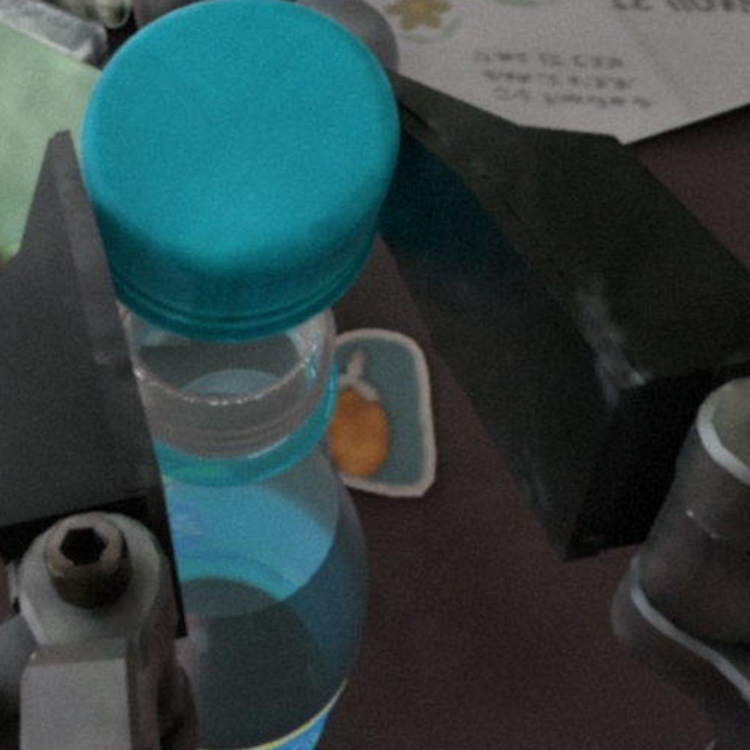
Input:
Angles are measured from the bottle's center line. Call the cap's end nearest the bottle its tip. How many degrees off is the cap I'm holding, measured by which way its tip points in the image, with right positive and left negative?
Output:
-3°
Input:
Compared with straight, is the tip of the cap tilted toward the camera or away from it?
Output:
The tip is tilted 10° away from the camera.
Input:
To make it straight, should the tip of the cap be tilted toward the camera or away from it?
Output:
The tip should be tilted 10° toward the camera.
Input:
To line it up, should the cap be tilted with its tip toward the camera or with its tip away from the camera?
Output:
Tilt it 10° with its tip toward the camera.
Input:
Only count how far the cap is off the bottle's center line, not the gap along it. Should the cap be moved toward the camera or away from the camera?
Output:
toward the camera
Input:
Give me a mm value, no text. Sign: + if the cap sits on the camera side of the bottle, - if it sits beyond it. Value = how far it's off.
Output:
-9
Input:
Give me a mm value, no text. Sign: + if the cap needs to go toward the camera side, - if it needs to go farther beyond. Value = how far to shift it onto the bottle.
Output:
9
